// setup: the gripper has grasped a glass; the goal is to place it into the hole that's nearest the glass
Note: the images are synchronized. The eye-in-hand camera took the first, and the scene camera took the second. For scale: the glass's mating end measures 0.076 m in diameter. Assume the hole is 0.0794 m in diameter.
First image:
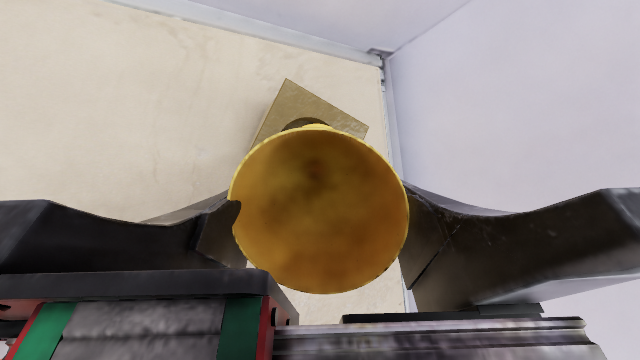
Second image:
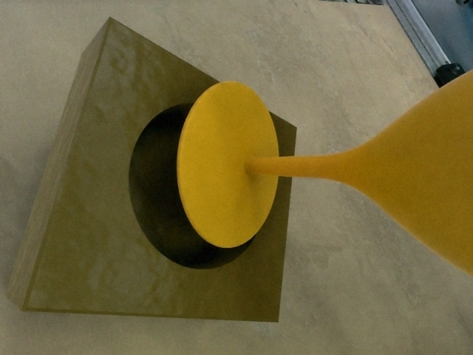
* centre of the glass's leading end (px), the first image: [316, 157]
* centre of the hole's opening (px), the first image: [309, 151]
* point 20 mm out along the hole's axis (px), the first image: [312, 150]
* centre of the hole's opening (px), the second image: [208, 183]
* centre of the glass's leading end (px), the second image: [235, 165]
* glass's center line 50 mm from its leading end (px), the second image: [340, 167]
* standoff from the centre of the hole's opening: 12.6 mm
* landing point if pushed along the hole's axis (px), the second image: [218, 169]
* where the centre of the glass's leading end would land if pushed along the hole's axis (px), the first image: [314, 158]
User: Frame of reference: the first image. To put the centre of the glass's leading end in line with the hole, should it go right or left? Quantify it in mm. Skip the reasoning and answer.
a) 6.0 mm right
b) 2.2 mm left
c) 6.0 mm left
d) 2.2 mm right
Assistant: c
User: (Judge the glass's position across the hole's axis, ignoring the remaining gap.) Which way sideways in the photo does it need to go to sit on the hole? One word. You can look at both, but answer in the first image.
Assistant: left
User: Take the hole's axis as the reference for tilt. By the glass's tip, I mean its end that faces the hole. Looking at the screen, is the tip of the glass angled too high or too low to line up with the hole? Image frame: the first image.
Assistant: Too high
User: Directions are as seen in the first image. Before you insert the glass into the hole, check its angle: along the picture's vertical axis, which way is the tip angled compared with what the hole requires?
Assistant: Up
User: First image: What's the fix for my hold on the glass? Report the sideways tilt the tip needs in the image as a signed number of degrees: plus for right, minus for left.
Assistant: -11°
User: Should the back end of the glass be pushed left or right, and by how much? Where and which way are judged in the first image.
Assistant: Right, 11°
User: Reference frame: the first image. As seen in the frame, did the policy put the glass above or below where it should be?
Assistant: Below
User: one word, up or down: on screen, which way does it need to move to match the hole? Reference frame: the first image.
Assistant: up
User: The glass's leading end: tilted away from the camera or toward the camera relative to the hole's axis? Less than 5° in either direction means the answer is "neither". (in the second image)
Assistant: toward
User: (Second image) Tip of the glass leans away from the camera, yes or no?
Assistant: No
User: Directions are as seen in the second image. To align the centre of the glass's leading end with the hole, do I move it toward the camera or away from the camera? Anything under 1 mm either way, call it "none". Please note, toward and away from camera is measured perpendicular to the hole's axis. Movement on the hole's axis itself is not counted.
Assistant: toward
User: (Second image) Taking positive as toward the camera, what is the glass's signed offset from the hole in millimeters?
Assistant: -8.1 mm
